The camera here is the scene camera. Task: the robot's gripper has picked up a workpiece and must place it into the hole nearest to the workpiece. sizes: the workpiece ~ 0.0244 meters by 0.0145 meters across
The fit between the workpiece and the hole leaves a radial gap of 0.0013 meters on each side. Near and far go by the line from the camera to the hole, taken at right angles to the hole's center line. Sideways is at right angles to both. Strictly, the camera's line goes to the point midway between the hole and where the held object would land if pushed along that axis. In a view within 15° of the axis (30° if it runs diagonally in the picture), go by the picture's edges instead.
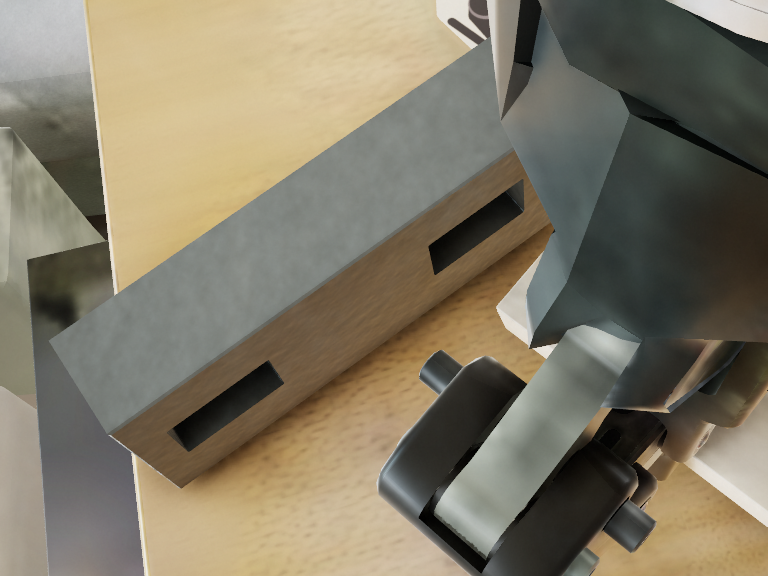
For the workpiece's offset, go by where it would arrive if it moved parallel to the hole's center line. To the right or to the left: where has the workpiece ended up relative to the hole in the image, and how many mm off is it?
To the right, 2.4 mm

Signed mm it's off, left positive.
-2.4 mm

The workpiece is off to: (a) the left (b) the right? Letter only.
b

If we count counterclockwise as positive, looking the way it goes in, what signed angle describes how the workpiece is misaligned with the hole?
7°

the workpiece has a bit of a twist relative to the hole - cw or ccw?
ccw

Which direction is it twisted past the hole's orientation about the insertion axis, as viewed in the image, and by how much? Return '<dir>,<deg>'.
counterclockwise,7

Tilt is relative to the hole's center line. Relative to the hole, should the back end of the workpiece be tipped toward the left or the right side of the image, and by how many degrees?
Toward the left side, 12 degrees

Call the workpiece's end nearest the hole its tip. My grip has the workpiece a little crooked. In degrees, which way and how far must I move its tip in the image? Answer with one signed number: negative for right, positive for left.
-12°
